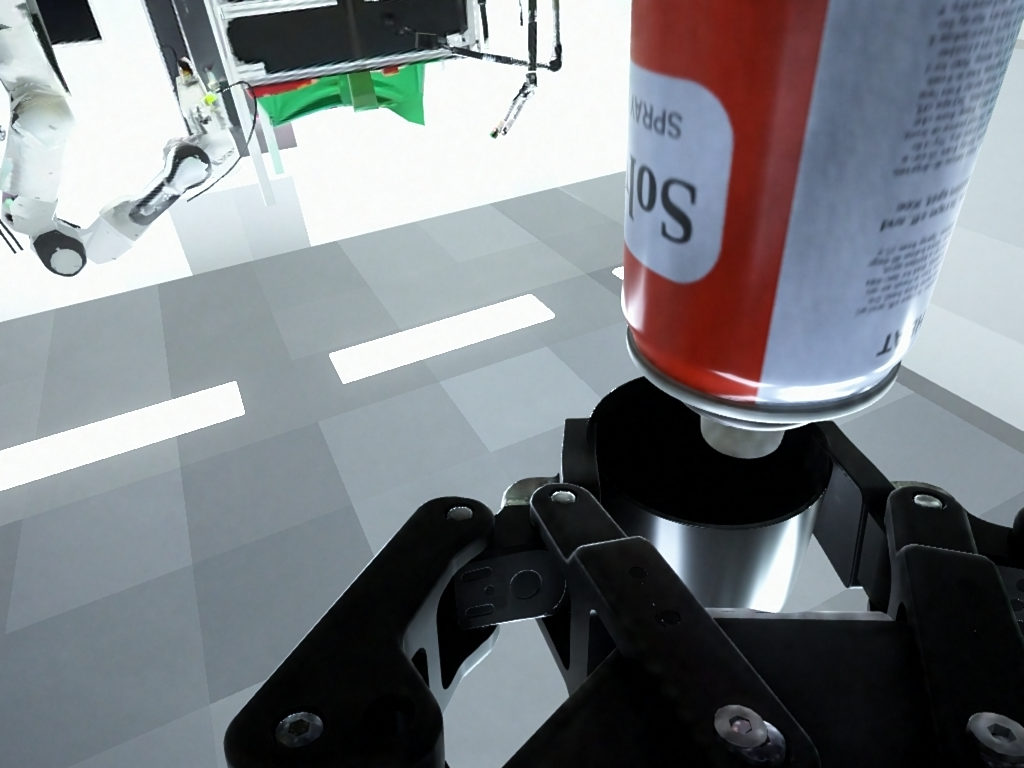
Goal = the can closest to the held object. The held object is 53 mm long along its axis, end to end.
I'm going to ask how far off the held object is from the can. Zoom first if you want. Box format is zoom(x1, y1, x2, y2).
zoom(520, 330, 930, 740)
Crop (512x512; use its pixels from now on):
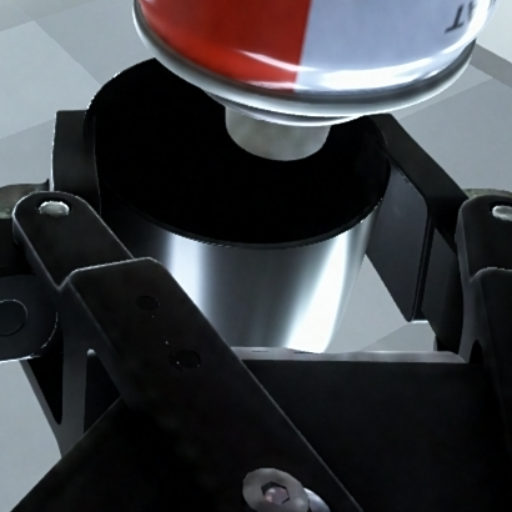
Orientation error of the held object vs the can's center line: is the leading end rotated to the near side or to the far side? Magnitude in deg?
0°
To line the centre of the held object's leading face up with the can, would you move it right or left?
Right
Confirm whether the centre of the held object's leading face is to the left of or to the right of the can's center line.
Left
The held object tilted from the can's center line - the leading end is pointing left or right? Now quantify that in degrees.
1° right
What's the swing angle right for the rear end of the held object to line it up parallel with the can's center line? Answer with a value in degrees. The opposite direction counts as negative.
1
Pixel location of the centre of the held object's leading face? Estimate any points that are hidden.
(231, 134)
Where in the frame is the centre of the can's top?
(275, 130)
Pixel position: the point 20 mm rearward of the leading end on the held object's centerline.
(218, 213)
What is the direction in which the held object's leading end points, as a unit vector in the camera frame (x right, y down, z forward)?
[-0.05, -0.80, -0.59]
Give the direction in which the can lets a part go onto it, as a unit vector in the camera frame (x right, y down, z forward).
[-0.07, -0.81, -0.58]
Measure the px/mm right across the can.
6.1
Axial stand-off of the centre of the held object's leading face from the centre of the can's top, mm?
2.3 mm
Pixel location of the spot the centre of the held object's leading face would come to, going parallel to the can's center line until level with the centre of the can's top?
(232, 124)
